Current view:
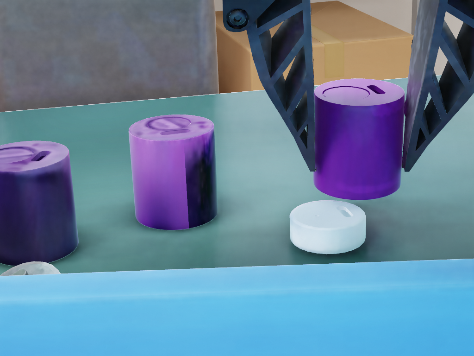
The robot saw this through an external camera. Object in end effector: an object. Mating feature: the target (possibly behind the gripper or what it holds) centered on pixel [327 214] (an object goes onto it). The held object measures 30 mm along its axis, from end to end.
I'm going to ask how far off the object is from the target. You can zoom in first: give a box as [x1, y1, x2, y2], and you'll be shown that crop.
[254, 50, 474, 270]
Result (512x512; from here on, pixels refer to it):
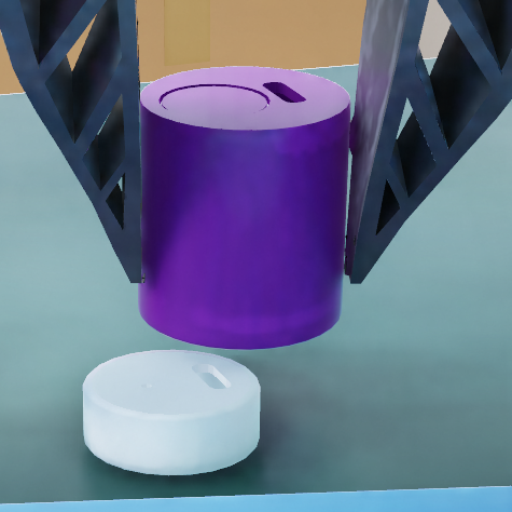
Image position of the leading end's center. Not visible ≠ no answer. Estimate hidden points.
(239, 309)
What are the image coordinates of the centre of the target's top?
(170, 382)
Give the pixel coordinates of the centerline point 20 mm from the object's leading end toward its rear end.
(242, 169)
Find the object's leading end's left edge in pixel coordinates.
(137, 307)
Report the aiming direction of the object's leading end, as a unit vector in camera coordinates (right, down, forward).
[0.03, 0.92, 0.39]
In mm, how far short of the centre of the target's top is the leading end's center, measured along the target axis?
4.2 mm
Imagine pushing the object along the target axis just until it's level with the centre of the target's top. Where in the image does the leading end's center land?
(238, 337)
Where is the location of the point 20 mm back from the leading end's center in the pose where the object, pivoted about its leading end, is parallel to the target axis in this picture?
(240, 168)
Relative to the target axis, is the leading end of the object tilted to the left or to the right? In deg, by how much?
1° left
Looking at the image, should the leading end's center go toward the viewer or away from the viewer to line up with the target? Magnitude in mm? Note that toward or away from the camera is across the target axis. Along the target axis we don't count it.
15.4 mm toward
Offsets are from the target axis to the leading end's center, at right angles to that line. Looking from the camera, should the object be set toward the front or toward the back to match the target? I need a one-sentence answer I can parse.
It should be set toward the front.
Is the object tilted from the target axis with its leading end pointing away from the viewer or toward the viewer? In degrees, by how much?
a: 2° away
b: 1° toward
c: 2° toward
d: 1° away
a
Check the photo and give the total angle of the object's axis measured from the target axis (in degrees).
2
